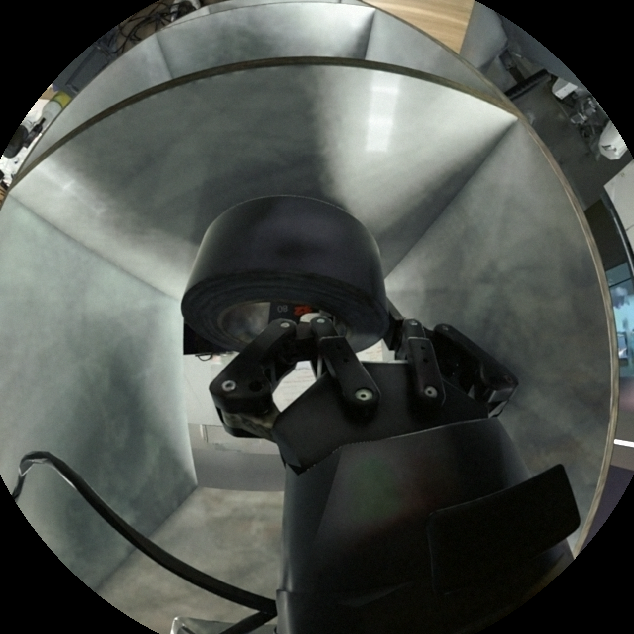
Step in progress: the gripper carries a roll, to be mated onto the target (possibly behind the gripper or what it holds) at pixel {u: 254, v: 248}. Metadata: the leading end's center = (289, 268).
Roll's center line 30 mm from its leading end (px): (285, 305)
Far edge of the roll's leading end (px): (283, 309)
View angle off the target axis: 62.7°
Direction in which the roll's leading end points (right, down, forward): [0.02, -0.90, 0.44]
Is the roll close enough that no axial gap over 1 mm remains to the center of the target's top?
No
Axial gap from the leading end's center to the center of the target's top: 2.90 cm
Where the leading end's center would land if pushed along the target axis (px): (288, 233)
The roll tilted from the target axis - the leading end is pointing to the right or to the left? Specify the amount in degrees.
Right, 7.9°
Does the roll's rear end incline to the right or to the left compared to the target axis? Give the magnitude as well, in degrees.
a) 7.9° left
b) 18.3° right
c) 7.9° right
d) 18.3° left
a
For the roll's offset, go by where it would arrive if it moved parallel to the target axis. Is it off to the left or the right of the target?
right
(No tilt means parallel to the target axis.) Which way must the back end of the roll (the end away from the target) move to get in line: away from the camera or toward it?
Away from the camera
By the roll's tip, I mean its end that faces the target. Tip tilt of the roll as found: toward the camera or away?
As found, the tip is tilted 14.3° away from the camera.
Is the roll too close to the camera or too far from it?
Too close
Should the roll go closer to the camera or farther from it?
Farther
